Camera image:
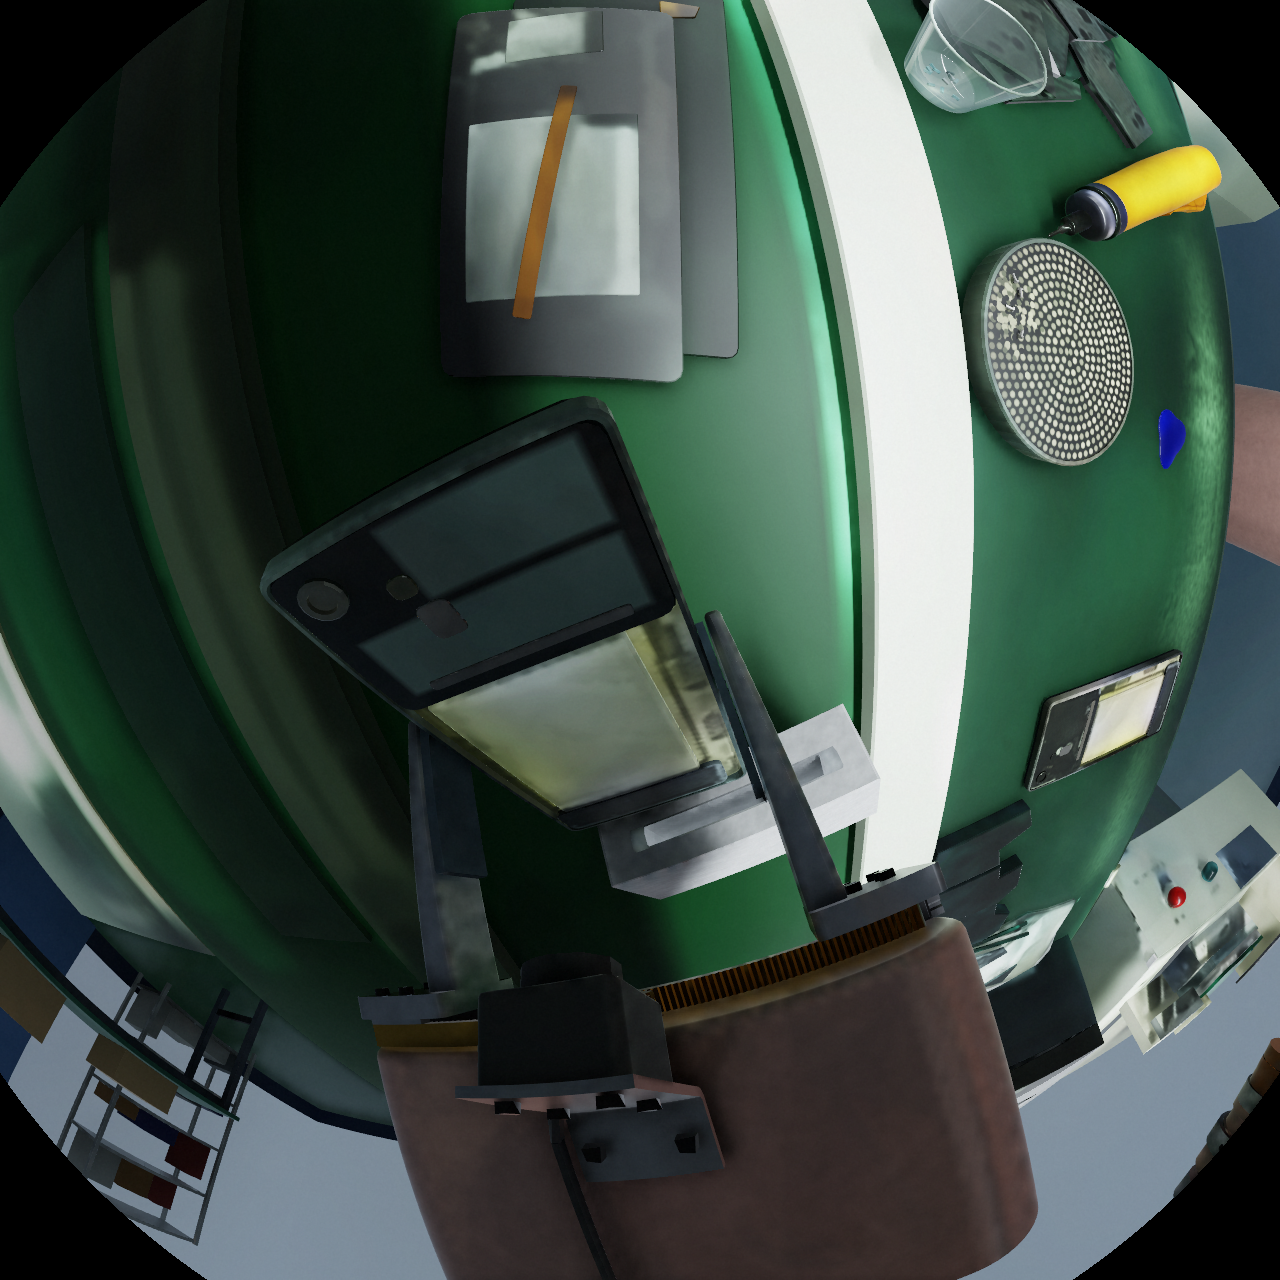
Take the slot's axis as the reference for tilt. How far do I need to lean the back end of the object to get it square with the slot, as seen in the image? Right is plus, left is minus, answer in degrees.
-5°
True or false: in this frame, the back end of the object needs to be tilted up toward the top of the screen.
False
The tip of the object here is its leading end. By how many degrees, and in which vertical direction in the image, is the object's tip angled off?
2° down
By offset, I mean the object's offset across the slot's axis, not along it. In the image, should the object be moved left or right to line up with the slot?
Right
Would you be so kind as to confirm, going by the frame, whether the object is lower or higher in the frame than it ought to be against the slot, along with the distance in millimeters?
Higher, 4.9 mm
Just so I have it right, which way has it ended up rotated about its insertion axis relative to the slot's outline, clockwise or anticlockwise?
Clockwise
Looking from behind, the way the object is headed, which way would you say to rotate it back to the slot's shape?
Counterclockwise.
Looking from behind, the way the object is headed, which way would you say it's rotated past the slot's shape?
Clockwise.
